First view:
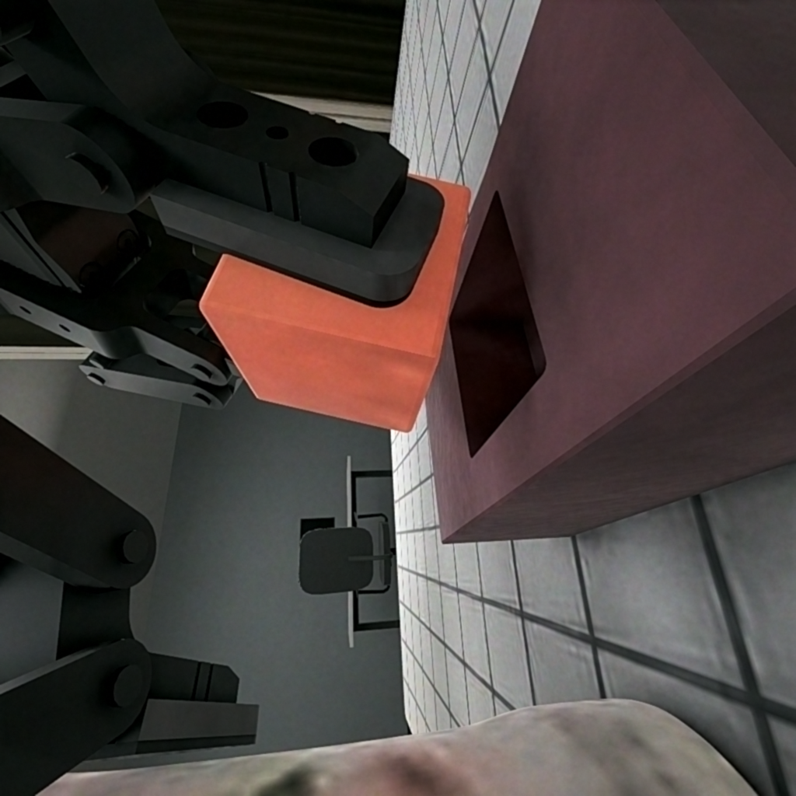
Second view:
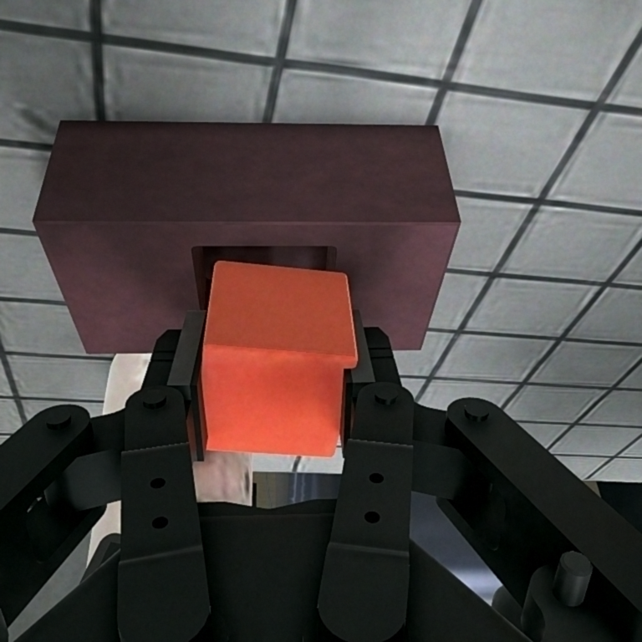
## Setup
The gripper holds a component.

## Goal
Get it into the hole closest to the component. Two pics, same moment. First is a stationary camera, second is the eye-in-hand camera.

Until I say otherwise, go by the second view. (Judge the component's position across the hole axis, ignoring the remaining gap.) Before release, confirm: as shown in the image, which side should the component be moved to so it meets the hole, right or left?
Left
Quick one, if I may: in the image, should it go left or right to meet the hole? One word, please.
left
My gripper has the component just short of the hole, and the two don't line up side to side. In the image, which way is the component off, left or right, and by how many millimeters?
Right, 2.7 mm
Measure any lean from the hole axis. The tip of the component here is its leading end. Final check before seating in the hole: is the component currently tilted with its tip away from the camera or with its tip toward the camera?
It is tilted with its tip 16° away from the camera.
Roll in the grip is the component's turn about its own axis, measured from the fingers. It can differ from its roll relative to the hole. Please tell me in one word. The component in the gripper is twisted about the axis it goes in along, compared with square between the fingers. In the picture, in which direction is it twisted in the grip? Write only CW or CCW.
CW
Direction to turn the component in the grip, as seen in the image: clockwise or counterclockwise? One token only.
counterclockwise
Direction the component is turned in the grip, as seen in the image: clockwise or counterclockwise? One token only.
clockwise
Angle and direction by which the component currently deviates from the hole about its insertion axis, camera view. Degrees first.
6° clockwise
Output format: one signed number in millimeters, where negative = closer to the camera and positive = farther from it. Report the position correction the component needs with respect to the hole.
0.6
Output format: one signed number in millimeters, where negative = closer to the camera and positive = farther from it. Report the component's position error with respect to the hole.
-0.6
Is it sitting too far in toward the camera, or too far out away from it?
Too far in toward the camera
